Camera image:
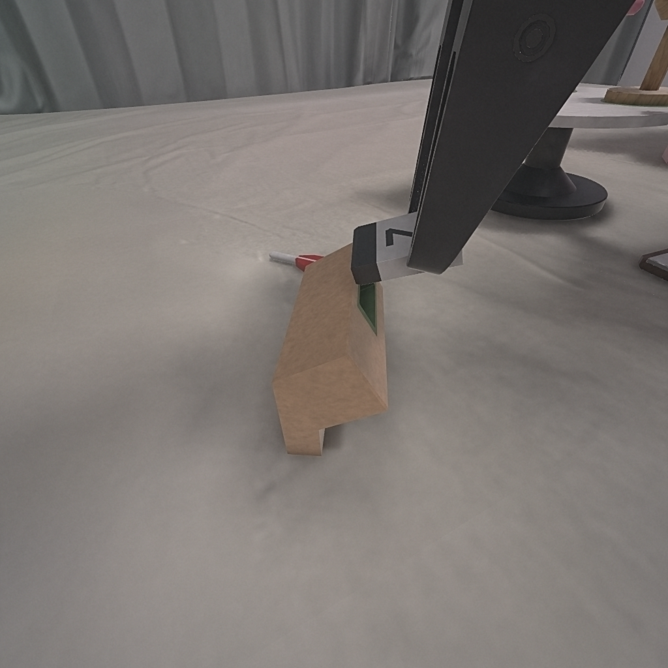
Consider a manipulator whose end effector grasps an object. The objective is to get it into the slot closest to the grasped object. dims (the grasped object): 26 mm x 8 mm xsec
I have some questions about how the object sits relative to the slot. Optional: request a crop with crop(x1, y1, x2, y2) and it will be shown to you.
crop(230, 140, 440, 350)
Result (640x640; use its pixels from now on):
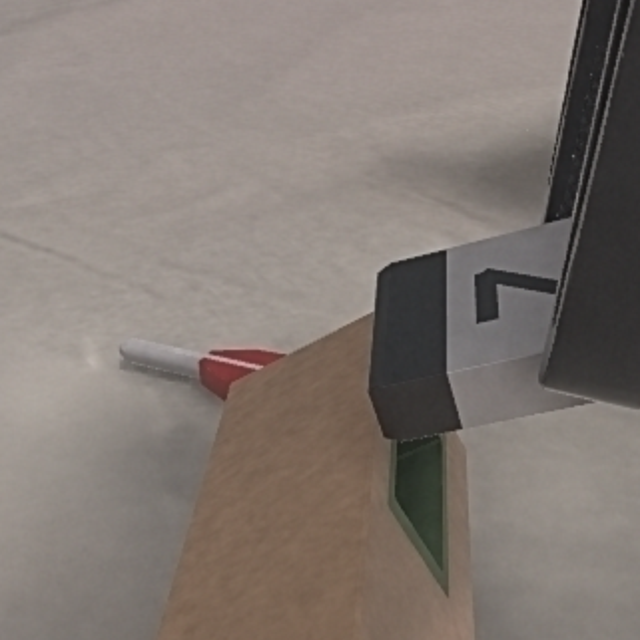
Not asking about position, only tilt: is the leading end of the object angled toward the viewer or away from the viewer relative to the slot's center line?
toward
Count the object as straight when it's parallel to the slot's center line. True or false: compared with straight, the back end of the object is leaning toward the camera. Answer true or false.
false
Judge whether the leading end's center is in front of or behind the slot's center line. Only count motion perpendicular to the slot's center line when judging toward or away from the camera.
in front
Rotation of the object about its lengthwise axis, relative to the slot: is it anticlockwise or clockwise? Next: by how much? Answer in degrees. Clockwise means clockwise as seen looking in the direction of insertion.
6° anticlockwise
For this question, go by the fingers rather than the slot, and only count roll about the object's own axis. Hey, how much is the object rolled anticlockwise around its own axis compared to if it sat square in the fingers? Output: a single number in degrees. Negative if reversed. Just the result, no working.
+6
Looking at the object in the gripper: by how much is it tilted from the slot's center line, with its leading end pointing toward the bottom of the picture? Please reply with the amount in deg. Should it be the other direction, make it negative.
-13
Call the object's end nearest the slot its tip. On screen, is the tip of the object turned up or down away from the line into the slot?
up
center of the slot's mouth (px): [420, 465]
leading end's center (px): [379, 351]
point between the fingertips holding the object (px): [582, 325]
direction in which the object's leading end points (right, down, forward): [-0.95, 0.16, 0.28]
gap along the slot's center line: 5 mm
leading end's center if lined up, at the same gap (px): [452, 452]
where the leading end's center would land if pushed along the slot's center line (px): [345, 368]
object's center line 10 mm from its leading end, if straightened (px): [456, 314]
